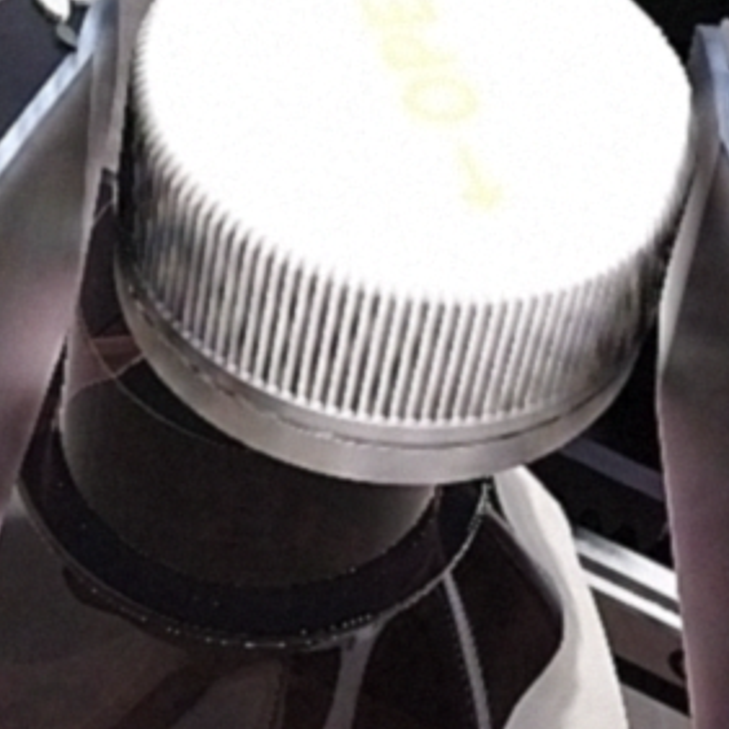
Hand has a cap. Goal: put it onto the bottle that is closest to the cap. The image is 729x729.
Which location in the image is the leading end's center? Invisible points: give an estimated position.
(381, 272)
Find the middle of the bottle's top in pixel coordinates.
(278, 289)
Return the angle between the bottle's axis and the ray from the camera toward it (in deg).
41
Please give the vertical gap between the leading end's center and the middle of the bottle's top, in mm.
9.3
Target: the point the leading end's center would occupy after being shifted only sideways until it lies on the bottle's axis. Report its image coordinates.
(297, 184)
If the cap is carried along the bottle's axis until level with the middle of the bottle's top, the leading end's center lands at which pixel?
(357, 377)
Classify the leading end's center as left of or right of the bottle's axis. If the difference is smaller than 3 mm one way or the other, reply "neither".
Right
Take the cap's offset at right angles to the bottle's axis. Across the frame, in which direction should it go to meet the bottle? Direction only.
left
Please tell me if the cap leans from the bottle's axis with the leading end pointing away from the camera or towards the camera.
Towards
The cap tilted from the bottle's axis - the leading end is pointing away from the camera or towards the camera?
Towards
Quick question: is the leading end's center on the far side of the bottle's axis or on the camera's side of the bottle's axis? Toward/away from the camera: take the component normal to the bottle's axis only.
Camera's side
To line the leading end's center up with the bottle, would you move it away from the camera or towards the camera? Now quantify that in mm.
5.4 mm away
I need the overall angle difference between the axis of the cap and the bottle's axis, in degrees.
2
